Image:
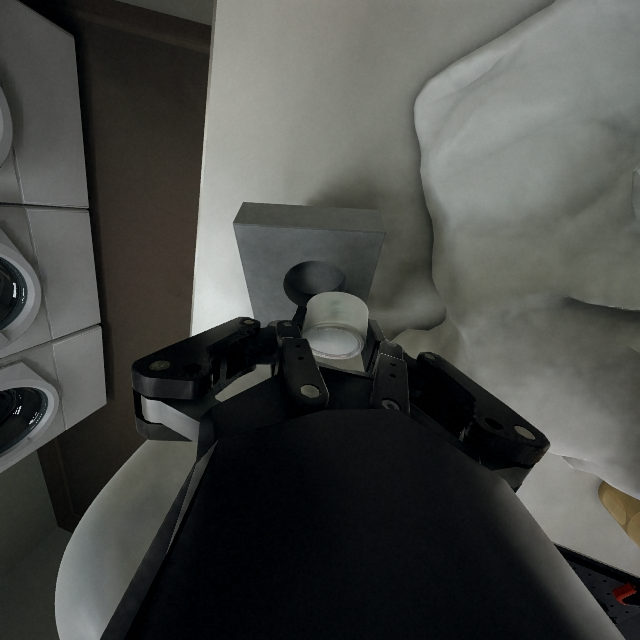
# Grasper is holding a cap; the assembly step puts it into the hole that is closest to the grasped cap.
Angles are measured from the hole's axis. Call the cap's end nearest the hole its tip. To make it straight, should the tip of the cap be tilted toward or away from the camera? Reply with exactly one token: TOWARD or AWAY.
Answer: AWAY
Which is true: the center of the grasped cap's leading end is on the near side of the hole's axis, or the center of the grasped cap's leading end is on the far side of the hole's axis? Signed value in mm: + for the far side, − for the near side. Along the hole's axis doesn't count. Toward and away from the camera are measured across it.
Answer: +12
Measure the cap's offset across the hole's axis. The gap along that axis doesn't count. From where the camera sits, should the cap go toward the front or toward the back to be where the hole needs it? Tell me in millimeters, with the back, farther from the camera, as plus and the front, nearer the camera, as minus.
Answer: -12 mm
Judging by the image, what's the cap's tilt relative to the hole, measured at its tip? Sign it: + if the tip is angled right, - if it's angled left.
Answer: 7°
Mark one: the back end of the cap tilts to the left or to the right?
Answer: left
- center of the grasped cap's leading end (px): [336, 312]
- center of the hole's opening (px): [315, 287]
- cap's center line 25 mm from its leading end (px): [333, 342]
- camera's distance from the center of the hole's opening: 17.5 cm
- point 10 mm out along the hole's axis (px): [314, 297]
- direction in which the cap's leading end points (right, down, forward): [0.13, -0.79, 0.59]
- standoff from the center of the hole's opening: 14 mm
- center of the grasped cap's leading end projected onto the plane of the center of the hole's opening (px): [336, 299]
